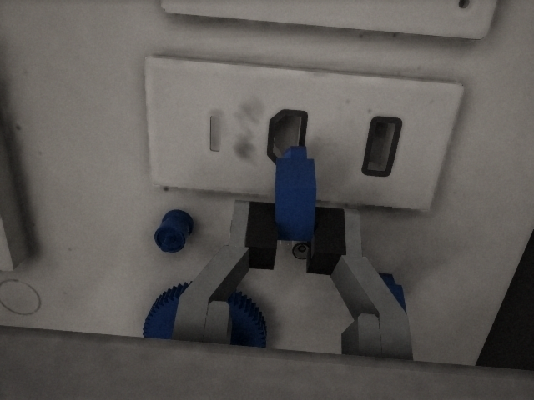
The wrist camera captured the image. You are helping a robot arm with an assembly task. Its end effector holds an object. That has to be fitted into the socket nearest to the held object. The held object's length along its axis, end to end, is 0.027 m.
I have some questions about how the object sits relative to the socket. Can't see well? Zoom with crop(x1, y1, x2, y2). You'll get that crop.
crop(220, 80, 370, 230)
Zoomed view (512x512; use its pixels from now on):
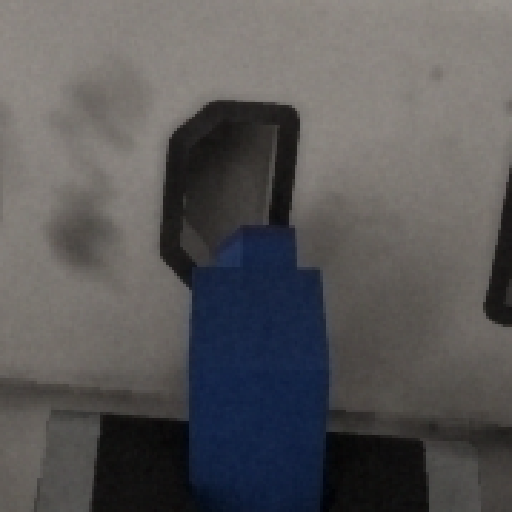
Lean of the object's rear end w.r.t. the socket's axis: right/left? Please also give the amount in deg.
0°
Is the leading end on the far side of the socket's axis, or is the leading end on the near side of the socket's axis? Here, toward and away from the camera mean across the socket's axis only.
Far side
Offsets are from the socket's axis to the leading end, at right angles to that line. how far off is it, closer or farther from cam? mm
farther, 6 mm
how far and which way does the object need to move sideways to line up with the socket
3 mm left
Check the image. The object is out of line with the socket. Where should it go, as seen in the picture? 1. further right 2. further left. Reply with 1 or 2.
2
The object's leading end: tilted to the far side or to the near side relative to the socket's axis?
Near side
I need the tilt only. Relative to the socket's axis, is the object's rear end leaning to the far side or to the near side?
Far side
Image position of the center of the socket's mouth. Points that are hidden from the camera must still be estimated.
(227, 203)
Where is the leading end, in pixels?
(253, 298)
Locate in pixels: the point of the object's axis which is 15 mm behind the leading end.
(254, 384)
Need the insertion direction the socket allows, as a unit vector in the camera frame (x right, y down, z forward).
[0.05, -0.42, 0.90]
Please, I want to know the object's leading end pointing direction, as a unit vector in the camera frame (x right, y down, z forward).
[0.05, -0.62, 0.79]
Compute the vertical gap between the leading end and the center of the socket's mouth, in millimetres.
14
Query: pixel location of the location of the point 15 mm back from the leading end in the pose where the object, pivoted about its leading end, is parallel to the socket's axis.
(255, 353)
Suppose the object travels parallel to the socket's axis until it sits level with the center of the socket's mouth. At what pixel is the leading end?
(252, 255)
